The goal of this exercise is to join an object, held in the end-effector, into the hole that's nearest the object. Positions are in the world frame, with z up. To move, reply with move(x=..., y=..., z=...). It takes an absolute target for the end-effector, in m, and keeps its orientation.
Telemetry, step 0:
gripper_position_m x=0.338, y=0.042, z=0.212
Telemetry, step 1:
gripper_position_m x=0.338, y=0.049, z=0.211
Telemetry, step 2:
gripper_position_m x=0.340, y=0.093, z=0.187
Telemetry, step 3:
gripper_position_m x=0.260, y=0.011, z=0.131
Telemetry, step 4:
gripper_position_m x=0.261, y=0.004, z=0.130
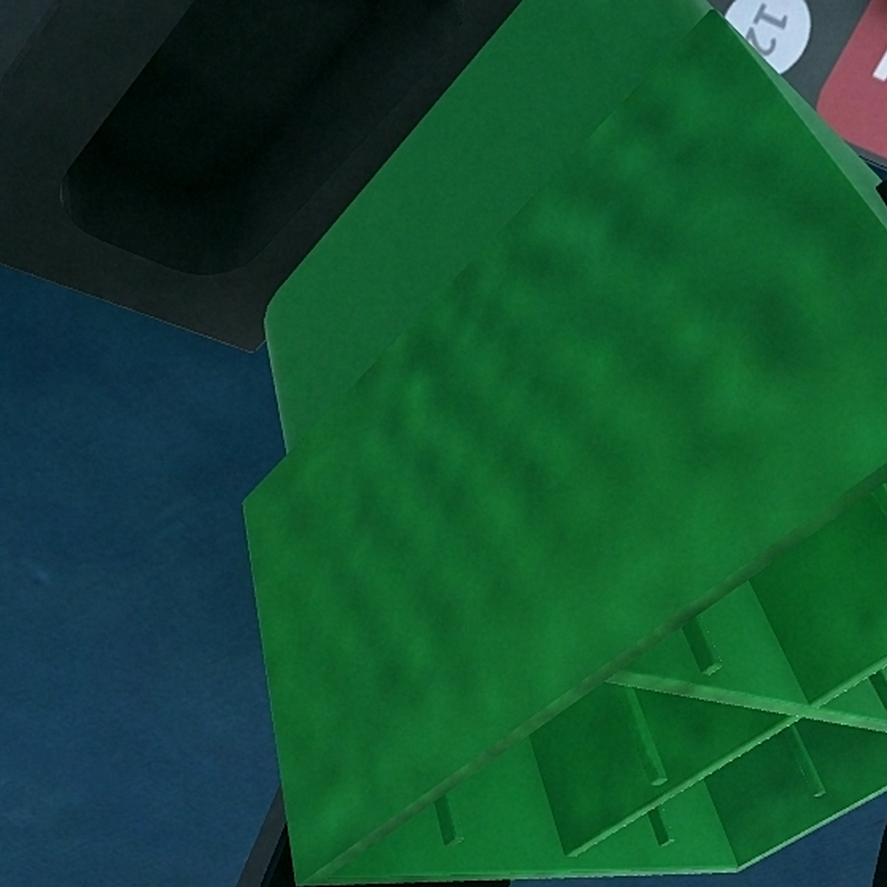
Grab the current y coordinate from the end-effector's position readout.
0.004

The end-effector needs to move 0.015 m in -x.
move(x=0.246, y=0.004, z=0.130)

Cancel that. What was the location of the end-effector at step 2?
x=0.340, y=0.093, z=0.187
